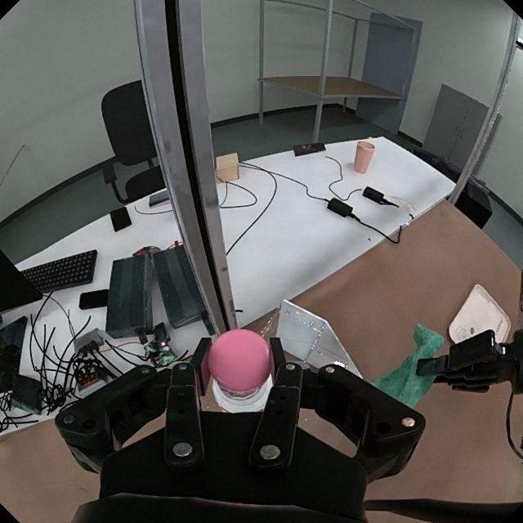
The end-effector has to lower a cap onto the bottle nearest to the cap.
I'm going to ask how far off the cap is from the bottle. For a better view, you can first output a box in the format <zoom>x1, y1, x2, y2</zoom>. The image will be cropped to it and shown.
<zoom>180, 300, 280, 400</zoom>
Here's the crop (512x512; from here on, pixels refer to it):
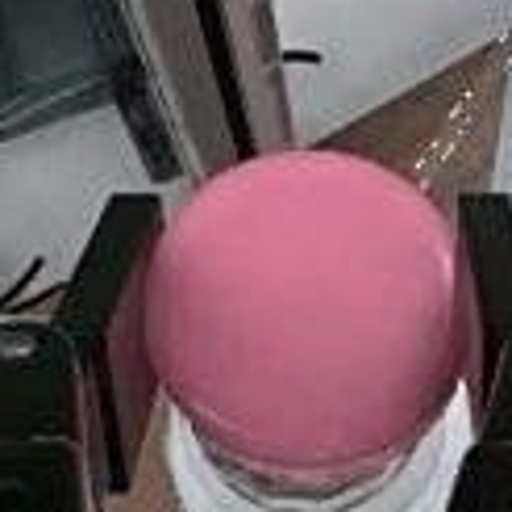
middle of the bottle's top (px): (300, 384)

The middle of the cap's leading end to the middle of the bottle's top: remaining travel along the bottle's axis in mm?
Hard to tell when looking along the axis: probably 14 to 33 mm. A look from the side would help.
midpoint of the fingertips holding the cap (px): (313, 259)
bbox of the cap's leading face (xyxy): [160, 184, 468, 481]
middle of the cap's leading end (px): (313, 329)

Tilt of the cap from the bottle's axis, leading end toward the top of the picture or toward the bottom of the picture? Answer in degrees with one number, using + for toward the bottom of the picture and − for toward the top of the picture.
-2.4
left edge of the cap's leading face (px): (159, 322)
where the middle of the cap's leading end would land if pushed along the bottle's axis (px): (321, 359)

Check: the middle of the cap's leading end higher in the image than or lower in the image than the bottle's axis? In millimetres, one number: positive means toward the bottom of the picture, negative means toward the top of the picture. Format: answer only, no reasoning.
-3.8

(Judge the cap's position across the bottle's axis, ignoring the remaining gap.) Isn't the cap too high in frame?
Yes

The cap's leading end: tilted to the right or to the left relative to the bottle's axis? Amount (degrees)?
left, 0.5°

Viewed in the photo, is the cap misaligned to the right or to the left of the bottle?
Right

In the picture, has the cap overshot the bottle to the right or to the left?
It has overshot to the right.
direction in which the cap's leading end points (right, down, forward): [-0.02, 0.59, 0.81]
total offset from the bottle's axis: 4.7 mm
